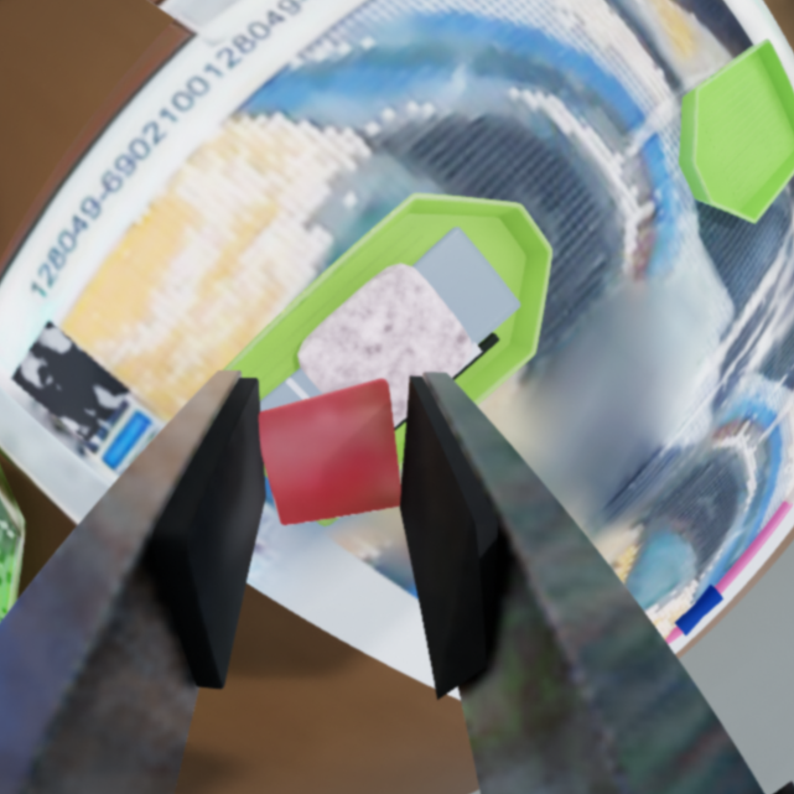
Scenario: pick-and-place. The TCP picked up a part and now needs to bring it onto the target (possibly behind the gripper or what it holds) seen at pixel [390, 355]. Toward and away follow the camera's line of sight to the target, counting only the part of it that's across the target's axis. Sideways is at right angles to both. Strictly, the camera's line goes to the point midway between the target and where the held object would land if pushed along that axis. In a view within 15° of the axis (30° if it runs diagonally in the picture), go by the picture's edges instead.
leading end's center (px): (330, 454)
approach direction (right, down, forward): [-0.09, -0.32, 0.94]
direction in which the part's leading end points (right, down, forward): [-0.01, -0.39, 0.92]
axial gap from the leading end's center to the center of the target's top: 31 mm
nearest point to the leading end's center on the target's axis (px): (427, 395)
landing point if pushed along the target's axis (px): (320, 398)

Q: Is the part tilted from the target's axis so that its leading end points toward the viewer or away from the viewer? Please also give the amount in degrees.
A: 1.9 degrees toward

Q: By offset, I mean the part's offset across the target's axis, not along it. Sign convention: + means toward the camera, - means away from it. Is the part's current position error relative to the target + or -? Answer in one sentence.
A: The error is -.

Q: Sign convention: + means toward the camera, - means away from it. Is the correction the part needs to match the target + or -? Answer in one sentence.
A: The correction is +.

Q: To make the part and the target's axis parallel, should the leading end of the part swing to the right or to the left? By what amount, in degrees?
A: 5.8 degrees left

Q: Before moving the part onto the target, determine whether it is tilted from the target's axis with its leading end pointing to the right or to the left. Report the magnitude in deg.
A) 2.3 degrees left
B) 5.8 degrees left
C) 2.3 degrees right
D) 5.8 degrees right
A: D
